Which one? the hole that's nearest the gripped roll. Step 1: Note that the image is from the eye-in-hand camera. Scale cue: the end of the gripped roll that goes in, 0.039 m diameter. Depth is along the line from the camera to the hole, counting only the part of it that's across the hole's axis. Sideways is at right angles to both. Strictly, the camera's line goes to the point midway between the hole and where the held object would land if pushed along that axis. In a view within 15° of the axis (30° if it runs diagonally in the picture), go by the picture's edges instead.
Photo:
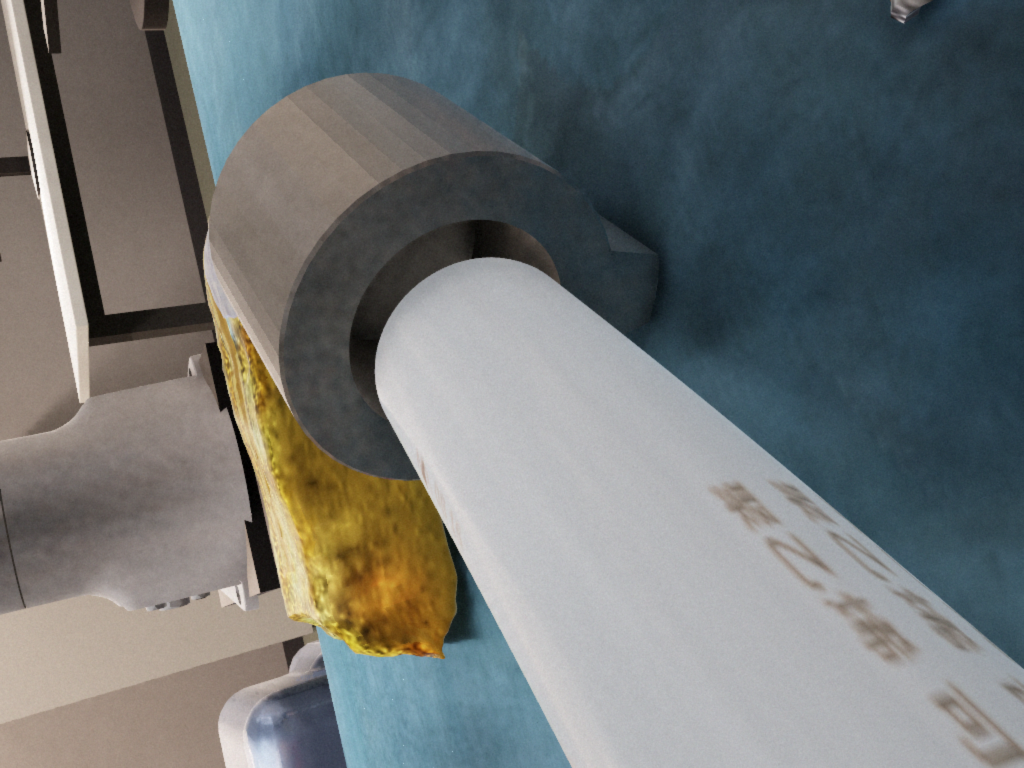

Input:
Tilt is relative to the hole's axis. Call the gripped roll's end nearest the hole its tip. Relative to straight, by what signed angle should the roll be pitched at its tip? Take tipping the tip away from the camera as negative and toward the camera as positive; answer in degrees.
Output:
+11°

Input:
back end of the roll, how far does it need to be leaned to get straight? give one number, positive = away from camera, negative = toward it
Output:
+11°

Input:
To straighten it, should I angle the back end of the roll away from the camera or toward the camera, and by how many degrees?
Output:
Away from the camera, 11 degrees

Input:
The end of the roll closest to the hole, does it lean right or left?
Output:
It leans right.

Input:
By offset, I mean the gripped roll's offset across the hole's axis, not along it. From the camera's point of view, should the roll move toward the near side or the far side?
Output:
Toward the near side.
